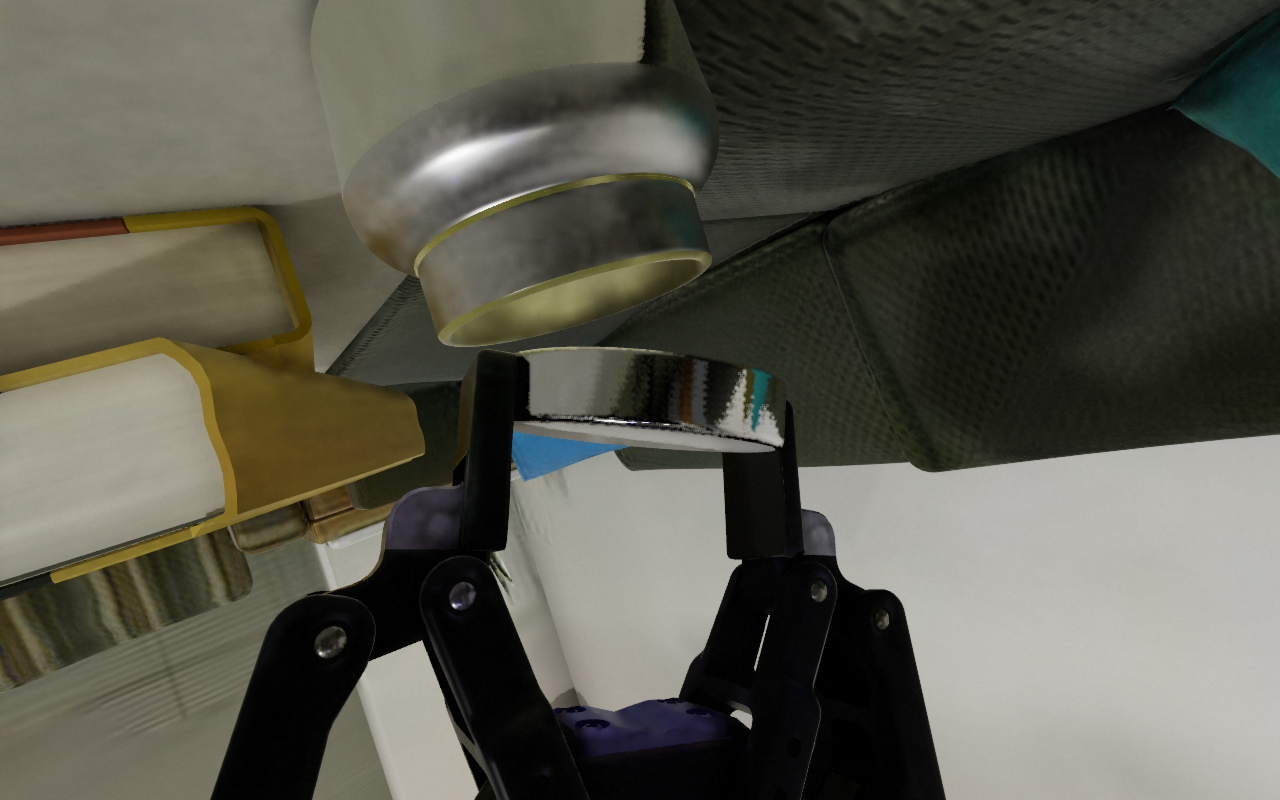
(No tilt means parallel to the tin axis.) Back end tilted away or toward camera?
toward

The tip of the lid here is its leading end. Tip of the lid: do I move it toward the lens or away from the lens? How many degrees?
Toward the lens, 9°

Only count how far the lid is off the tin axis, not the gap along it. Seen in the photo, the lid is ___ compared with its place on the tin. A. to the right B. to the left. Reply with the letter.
A

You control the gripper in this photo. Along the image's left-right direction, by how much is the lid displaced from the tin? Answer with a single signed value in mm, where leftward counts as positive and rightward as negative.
-8.7 mm

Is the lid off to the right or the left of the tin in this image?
The right

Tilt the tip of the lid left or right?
Left

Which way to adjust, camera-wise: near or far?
Near.
